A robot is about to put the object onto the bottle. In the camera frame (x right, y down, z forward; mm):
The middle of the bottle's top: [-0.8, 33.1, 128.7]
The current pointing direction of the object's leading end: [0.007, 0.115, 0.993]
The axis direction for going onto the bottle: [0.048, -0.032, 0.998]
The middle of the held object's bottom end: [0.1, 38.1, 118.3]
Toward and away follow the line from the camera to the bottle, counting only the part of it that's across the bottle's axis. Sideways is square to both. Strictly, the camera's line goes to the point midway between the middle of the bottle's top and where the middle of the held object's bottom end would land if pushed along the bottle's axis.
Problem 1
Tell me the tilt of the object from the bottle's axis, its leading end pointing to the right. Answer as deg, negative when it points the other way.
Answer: -1

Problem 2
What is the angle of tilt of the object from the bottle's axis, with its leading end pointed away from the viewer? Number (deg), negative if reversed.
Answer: 9

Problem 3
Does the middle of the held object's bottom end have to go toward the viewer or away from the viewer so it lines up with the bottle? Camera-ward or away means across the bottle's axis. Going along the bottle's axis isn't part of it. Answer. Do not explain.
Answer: toward

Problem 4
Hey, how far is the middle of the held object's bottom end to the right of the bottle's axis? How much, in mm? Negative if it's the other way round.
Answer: 2.1
